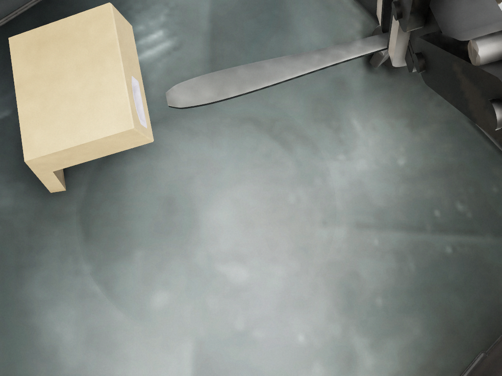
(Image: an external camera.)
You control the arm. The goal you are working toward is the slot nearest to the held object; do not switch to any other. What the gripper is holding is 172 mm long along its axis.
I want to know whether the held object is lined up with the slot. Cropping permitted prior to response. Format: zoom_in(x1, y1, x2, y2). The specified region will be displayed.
zoom_in(120, 10, 300, 190)
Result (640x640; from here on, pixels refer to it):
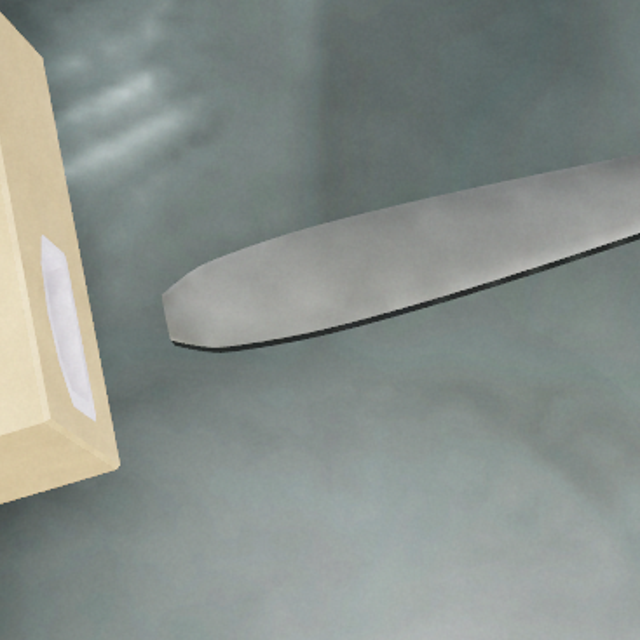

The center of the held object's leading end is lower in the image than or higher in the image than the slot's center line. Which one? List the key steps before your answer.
Leading end at (167, 319), slot at (64, 324)
Gap along the axis ≈ 9.1 mm
Pushed straight in, it lands at (84, 345)
Its miss has a component of 25.4 px down in the image
Scale that way ≈ 10.29 px/mm
Offset = 25.4 / 10.29 = 2.5 mm
Final answer: lower

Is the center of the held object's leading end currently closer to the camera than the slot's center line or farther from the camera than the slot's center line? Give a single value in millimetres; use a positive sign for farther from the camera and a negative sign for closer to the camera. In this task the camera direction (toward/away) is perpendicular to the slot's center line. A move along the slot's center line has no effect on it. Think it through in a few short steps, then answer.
Leading end at (167, 319), slot at (64, 324)
Gap along the axis ≈ 9.1 mm
Pushed straight in, it lands at (84, 345)
Its miss has a component of 11.6 px farther from the camera
Scale that way ≈ 3.2 px/mm
Offset = 11.6 / 3.2 = 3.6 mm
Final answer: 3.6

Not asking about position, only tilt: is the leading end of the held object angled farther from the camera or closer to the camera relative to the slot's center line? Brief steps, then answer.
If it were straight, the held object would be seen about 74° from end-on
It's seen about 79° from end-on
Its rear end leans 79 - 74 = 5° farther from the camera, so its leading end points closer to the camera
Final answer: closer
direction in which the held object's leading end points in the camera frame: [-0.97, 0.24, 0.09]
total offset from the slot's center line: 4.4 mm
